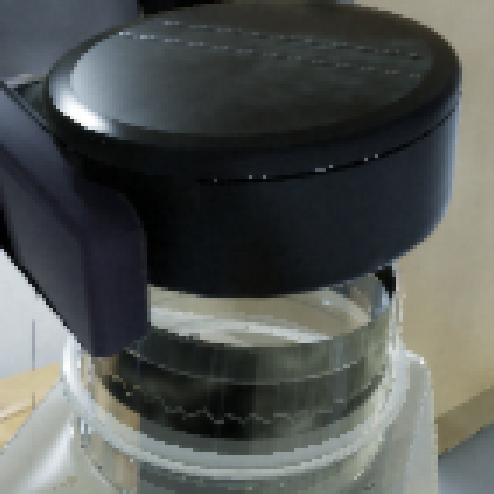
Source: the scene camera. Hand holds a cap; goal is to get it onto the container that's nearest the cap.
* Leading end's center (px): (268,179)
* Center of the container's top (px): (251,260)
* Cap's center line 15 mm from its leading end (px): (259,85)
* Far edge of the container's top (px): (258,200)
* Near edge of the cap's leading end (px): (265,301)
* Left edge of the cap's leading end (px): (82,187)
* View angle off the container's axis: 62°
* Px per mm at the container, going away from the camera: 3.0
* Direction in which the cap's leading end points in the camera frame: [0.01, 0.83, 0.56]
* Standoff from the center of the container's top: 13.6 mm
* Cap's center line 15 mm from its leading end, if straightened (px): (278,80)
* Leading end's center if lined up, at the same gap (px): (259,179)
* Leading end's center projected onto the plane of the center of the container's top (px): (260,260)
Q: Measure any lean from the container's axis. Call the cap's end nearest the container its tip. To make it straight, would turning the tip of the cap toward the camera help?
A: Yes
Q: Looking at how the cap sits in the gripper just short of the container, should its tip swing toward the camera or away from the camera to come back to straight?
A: Its tip should swing 10° toward the camera.
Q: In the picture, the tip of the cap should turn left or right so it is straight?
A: left
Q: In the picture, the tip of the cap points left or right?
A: right
